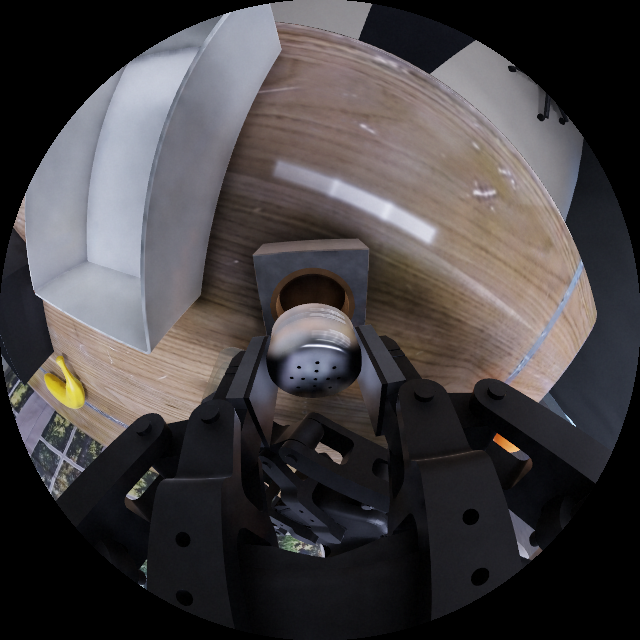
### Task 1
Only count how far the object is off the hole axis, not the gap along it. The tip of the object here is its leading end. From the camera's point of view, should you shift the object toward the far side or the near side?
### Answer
The near side

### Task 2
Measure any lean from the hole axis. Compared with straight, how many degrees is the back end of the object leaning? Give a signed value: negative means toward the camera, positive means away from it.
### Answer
+7°
